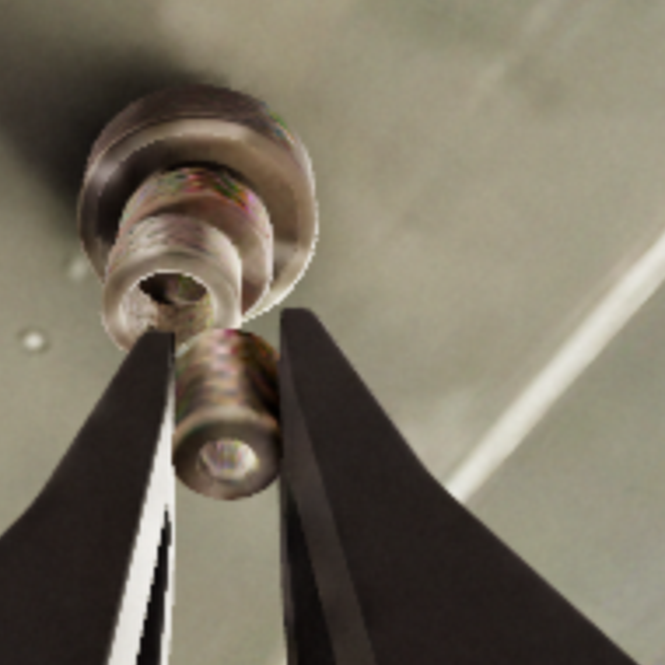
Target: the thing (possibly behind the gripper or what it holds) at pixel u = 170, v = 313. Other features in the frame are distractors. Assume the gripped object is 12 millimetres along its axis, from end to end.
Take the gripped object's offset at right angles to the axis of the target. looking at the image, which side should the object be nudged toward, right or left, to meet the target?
left

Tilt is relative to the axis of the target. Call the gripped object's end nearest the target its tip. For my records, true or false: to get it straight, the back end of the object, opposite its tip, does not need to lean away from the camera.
True

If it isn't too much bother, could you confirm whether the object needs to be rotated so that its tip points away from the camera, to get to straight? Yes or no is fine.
Yes

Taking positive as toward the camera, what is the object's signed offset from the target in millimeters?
+2 mm

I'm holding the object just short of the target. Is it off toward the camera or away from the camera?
It's off toward the camera.

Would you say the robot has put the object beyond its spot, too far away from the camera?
No
